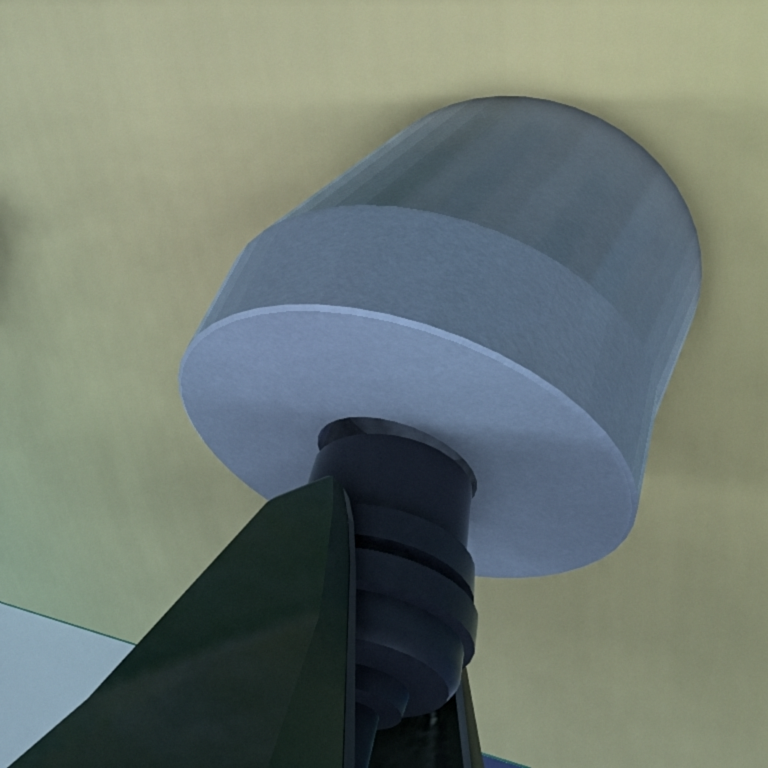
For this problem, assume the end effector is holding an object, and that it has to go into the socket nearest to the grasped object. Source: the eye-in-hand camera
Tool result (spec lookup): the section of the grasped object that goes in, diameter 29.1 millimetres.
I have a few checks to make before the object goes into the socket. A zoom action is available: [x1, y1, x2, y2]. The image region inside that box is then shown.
[180, 368, 580, 768]
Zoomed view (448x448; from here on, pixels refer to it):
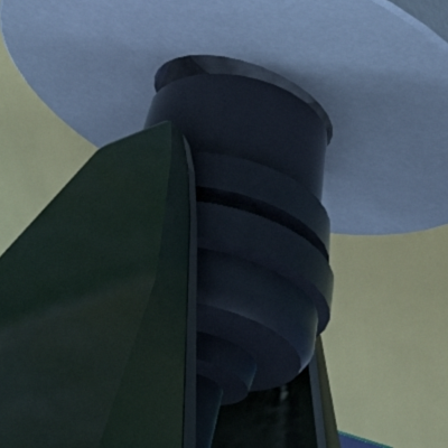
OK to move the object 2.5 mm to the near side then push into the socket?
Not yet. That move goes the wrong way. Tilt the object's tail end 7 degrees left and 7 degrees to the far side, pivoting on its leading end. Move the object 2.5 mm to the far side. Then push it straight in.
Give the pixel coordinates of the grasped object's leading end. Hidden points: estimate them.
(236, 129)
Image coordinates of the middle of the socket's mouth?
(241, 110)
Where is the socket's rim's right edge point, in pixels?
(330, 142)
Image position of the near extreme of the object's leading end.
(254, 77)
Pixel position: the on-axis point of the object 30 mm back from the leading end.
(201, 307)
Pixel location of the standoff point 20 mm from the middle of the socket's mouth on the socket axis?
(202, 220)
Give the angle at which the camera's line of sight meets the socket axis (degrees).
62 degrees
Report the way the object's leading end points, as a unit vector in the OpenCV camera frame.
[0.17, -0.76, 0.63]
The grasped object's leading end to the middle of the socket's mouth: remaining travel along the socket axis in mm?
4.8 mm
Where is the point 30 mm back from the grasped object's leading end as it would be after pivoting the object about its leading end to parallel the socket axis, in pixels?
(172, 308)
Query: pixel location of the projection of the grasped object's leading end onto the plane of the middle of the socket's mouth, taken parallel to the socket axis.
(246, 103)
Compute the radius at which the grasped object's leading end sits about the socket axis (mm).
2.5 mm
